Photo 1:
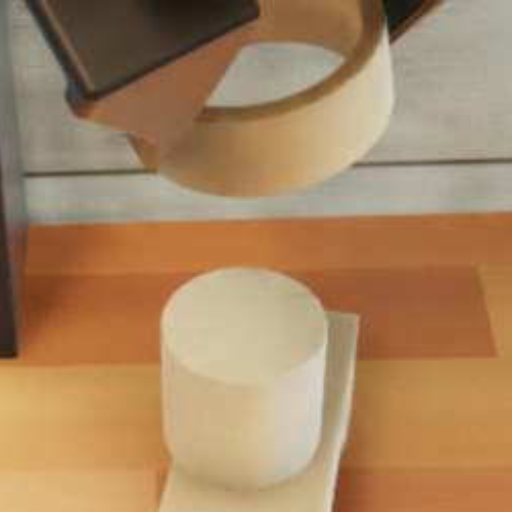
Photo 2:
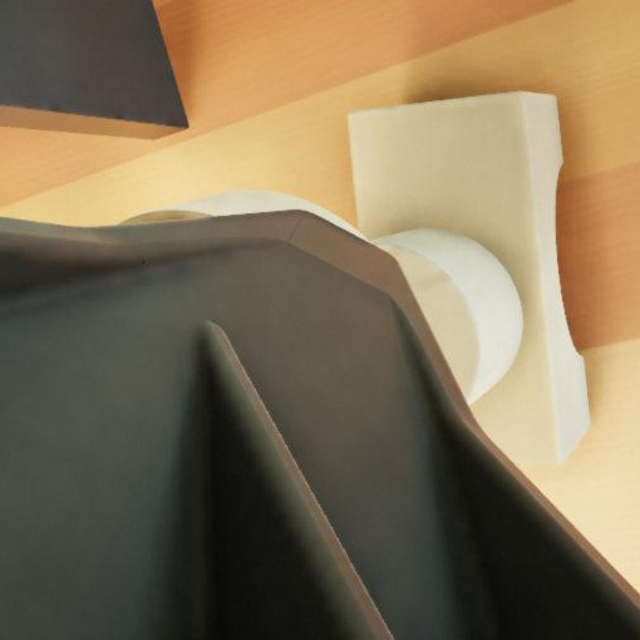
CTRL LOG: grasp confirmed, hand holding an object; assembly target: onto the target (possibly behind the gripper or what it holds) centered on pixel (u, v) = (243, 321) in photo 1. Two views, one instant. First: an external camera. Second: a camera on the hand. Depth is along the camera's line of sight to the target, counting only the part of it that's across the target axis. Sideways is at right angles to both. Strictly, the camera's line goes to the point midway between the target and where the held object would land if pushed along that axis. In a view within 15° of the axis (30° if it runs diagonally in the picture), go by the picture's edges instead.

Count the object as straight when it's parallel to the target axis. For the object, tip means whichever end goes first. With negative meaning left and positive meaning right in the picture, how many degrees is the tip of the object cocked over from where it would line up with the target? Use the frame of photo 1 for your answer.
8.8°
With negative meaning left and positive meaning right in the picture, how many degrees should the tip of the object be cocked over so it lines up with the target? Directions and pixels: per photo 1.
-8.8°
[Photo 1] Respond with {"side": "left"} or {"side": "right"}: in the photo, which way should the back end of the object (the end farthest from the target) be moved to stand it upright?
{"side": "right"}
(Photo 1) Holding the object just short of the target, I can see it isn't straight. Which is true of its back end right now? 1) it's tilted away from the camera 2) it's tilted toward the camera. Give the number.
2
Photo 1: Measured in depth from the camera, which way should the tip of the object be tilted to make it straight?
Toward the camera
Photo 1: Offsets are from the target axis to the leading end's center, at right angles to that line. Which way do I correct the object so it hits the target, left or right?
left
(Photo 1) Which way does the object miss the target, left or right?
right
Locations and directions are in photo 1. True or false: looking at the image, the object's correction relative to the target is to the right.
False
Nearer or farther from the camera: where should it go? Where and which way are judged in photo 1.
nearer
